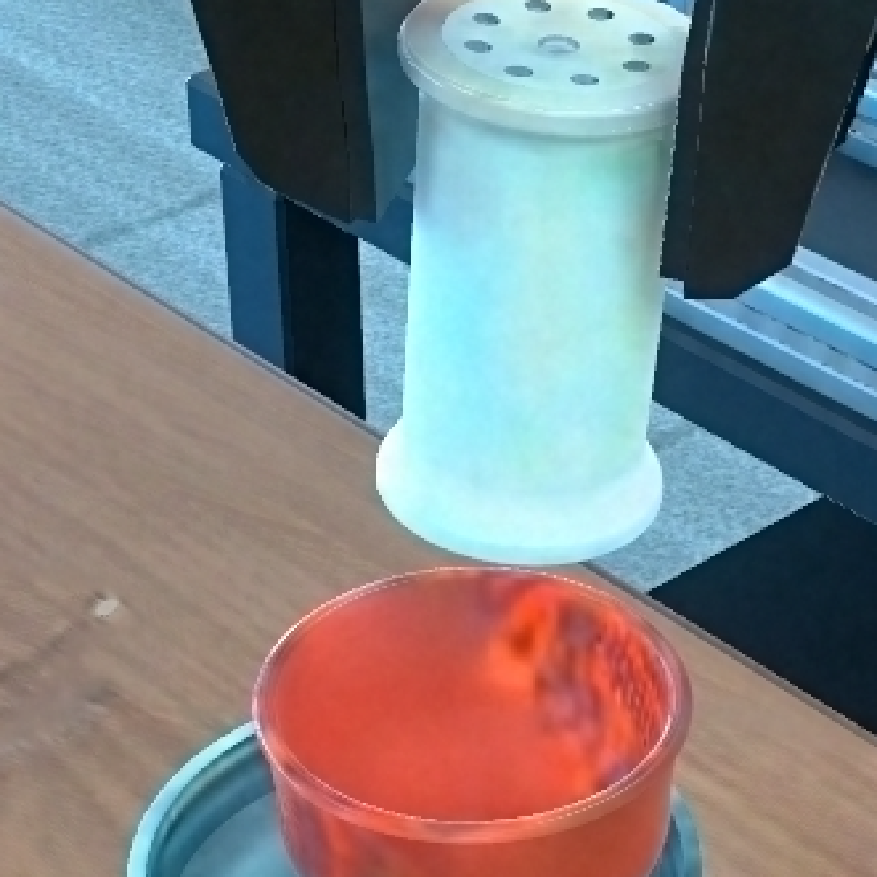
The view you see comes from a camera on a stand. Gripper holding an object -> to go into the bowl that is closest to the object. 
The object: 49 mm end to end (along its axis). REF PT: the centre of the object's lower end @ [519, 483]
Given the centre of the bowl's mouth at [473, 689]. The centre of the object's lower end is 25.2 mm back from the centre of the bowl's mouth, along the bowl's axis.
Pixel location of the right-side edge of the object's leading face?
[662, 491]
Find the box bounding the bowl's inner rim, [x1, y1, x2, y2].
[274, 575, 671, 817]
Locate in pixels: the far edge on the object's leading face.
[517, 406]
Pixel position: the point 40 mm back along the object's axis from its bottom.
[551, 129]
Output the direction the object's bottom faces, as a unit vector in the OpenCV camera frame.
[-0.09, 0.81, 0.58]
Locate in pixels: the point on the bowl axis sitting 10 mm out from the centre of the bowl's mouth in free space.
[471, 613]
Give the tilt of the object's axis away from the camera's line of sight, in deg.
56°
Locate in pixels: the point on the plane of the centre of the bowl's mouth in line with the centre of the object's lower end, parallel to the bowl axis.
[520, 679]
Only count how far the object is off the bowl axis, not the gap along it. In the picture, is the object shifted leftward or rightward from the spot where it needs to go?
It's shifted rightward.
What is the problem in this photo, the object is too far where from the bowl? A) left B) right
B
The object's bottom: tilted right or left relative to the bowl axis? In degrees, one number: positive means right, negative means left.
-4
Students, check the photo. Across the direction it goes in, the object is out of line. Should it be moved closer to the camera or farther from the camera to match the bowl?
Closer
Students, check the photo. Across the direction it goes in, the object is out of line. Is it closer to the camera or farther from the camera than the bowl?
Farther
